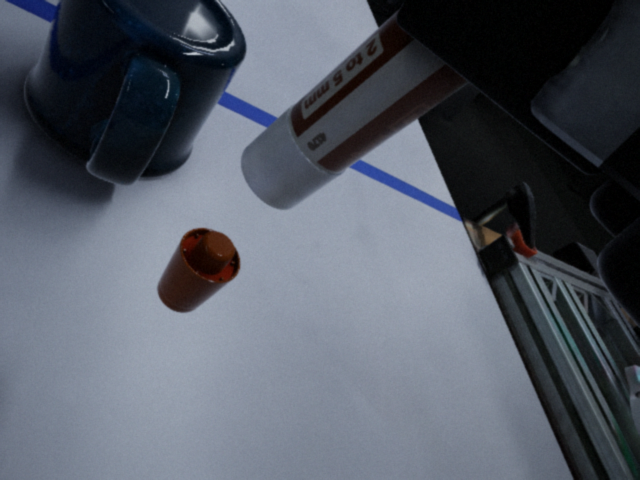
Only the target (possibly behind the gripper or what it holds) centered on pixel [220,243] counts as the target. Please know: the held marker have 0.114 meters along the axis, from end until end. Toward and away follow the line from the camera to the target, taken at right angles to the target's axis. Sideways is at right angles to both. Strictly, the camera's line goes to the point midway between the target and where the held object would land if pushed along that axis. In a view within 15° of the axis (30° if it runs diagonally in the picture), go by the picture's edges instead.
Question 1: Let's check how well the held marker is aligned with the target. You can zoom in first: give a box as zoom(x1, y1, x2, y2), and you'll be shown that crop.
zoom(140, 0, 490, 350)
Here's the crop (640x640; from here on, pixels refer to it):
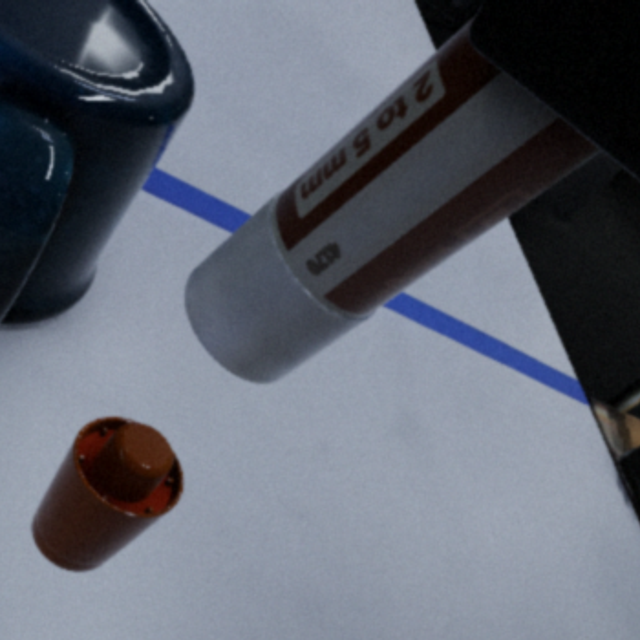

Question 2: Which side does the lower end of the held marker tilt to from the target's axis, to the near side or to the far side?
Far side

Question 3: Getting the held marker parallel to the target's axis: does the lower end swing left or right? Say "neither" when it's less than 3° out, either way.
Right

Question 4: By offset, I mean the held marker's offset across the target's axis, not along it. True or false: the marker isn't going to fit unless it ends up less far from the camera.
False

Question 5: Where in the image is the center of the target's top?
[147, 446]

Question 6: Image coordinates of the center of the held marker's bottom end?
[240, 323]

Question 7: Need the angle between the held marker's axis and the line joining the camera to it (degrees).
52

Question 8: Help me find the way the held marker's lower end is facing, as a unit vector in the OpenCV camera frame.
[-0.68, 0.41, 0.61]

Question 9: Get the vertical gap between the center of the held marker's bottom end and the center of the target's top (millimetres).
31

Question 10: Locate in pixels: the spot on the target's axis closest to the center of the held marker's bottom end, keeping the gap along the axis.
[253, 318]

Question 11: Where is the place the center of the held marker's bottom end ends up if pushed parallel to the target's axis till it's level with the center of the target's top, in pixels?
[134, 452]
